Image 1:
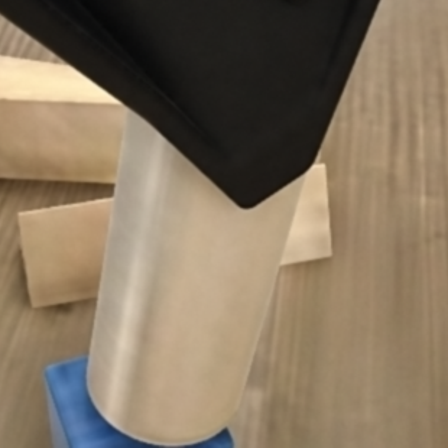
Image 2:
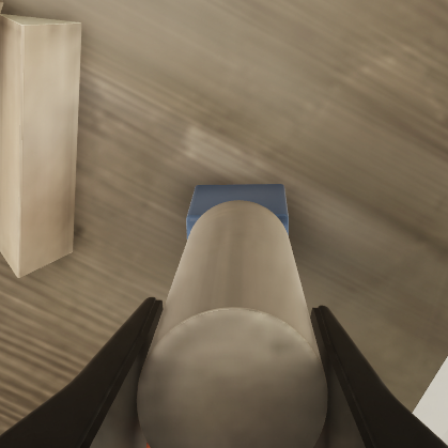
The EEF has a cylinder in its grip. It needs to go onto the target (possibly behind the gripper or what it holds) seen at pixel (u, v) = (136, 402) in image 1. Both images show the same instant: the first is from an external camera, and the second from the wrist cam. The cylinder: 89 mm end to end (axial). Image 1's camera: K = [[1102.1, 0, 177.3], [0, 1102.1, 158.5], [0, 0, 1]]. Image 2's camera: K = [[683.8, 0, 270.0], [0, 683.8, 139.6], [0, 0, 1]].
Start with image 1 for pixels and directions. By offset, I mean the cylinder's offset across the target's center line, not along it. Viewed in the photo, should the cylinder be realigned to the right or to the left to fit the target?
Left
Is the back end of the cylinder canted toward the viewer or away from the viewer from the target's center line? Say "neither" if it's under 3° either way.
neither
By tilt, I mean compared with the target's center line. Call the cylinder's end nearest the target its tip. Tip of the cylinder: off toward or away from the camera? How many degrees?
Toward, 2°
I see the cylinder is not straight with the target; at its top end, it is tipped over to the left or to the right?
It is tipped to the right.
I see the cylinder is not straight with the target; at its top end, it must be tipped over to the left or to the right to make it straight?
It must be tipped to the left.
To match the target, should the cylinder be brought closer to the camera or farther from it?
Closer
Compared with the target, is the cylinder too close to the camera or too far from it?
Too far
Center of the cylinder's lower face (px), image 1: (164, 381)
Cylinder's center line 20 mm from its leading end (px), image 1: (180, 307)
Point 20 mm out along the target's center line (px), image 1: (133, 332)
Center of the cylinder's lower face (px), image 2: (238, 251)
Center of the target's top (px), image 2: (238, 262)
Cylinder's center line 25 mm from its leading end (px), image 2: (237, 277)
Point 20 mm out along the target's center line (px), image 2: (236, 295)
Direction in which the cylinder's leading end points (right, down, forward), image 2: [-0.04, -0.09, 0.99]
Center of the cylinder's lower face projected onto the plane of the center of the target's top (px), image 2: (239, 245)
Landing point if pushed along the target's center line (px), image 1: (164, 395)
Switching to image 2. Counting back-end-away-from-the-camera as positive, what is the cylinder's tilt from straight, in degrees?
-9 degrees
